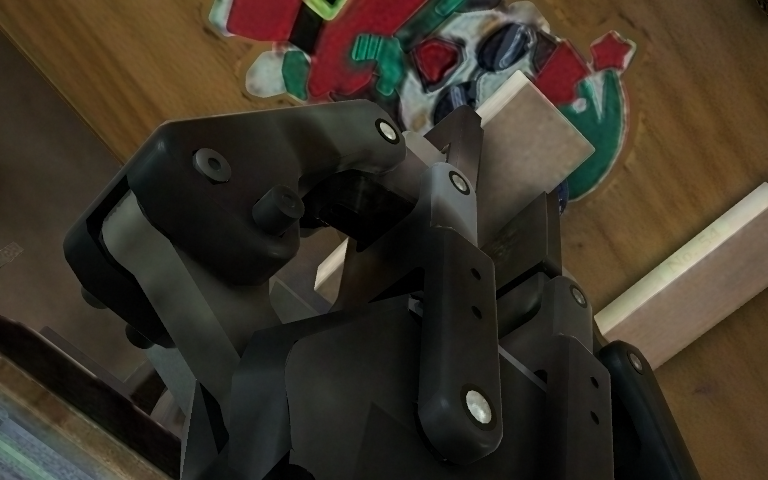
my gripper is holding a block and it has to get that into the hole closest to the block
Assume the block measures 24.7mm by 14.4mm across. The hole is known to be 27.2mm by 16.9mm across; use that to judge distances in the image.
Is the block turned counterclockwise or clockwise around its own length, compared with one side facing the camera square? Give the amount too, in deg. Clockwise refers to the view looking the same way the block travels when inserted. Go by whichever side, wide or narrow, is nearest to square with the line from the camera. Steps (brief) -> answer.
Across its leading end, its midline runs from (315, 278) to (381, 333)
Square to the camera, that would run from (317, 273) to (379, 339)
So it's rolled about 18° counterclockwise
Answer: counterclockwise, 18°

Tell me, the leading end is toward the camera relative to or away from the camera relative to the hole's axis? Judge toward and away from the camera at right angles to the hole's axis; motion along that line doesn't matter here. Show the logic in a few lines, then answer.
Leading end at (348, 306), hole at (307, 325)
Gap along the axis ≈ 10.8 mm
Pushed straight in, it lands at (322, 330)
Its miss has a component of 7.7 px away from the camera
Scale that way ≈ 1.6 px/mm
Offset = 7.7 / 1.6 = 4.8 mm
Answer: away

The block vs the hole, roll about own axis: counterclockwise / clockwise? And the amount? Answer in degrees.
counterclockwise, 3°

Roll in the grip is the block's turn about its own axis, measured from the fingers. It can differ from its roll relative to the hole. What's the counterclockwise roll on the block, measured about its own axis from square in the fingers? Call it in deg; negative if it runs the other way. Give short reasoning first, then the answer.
Across its leading end, its midline runs from (315, 278) to (381, 333)
Square in the fingers, that would run from (314, 278) to (381, 332)
So it's rolled about 2° clockwise
Answer: -2

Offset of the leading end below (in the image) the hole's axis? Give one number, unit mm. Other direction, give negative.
3.6

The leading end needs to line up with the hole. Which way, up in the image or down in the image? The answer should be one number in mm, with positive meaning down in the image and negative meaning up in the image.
-3.6

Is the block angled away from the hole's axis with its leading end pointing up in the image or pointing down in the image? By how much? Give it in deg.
down, 1°

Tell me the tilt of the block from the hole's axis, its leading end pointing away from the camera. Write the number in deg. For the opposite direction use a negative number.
-1

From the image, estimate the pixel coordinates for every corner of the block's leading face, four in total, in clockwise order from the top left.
(317, 266), (381, 320), (381, 346), (312, 290)

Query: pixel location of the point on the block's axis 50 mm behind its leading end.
(481, 180)

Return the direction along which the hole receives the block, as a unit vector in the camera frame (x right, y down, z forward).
[-0.70, 0.65, 0.30]

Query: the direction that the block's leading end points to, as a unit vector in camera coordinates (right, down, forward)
[-0.69, 0.67, 0.28]

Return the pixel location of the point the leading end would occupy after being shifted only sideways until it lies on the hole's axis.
(334, 301)

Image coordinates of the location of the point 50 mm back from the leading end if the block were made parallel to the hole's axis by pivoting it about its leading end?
(483, 183)

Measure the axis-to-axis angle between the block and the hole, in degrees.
1°
